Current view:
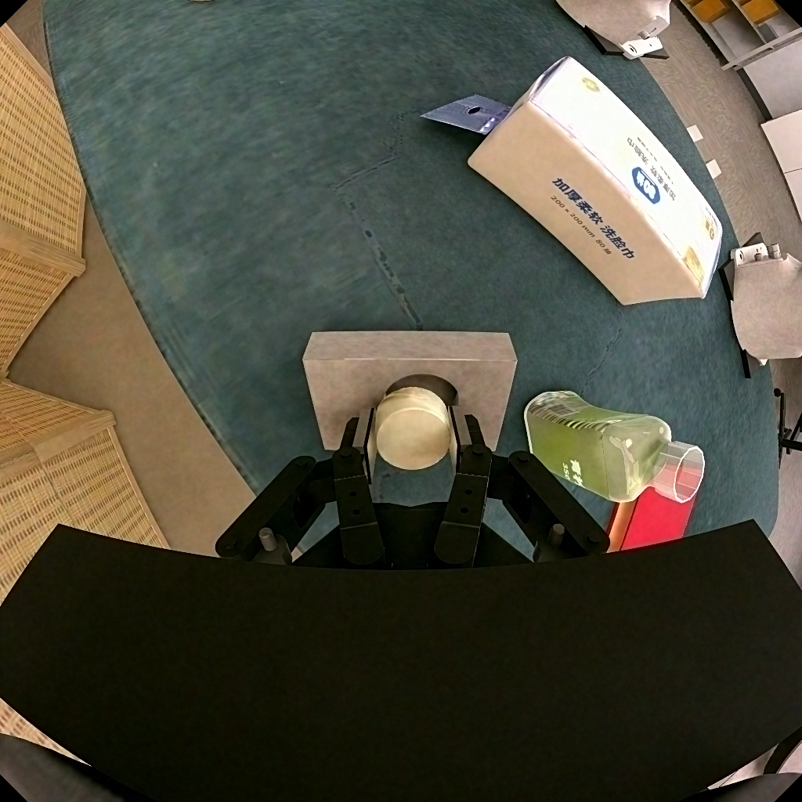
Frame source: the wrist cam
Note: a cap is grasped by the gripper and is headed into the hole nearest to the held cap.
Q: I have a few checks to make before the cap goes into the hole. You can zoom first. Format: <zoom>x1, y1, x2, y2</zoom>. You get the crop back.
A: <zoom>290, 350, 460, 520</zoom>
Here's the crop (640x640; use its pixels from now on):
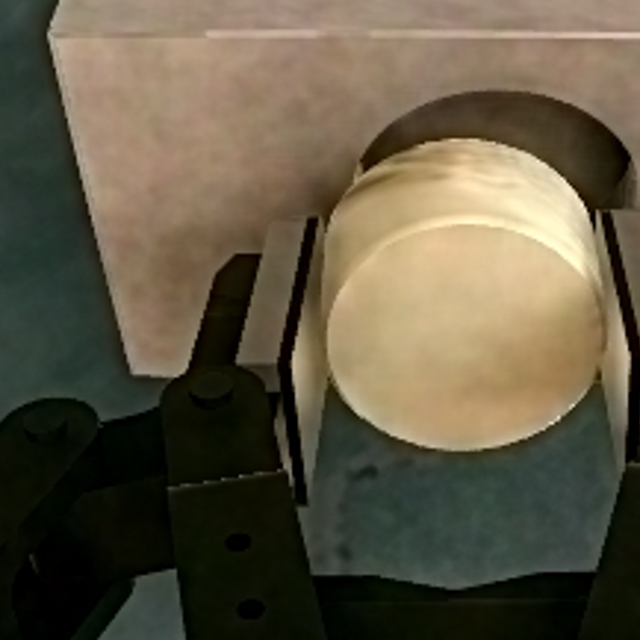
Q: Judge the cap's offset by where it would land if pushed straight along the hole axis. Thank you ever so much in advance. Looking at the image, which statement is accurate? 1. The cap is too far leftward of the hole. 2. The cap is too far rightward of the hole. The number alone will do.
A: 1
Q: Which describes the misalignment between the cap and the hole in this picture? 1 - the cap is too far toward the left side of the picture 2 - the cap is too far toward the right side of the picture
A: 1
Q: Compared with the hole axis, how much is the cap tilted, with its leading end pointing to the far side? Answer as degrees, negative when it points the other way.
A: 15
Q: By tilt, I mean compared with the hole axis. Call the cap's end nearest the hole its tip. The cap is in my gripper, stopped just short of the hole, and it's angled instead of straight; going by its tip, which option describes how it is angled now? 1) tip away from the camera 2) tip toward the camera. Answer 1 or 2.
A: 1
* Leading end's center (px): (459, 261)
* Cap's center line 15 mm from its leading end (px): (463, 321)
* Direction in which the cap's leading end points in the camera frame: [-0.01, -0.48, 0.87]
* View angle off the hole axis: 44 degrees
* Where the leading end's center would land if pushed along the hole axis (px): (460, 201)
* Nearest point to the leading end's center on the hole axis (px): (496, 260)
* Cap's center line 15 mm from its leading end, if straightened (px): (458, 343)
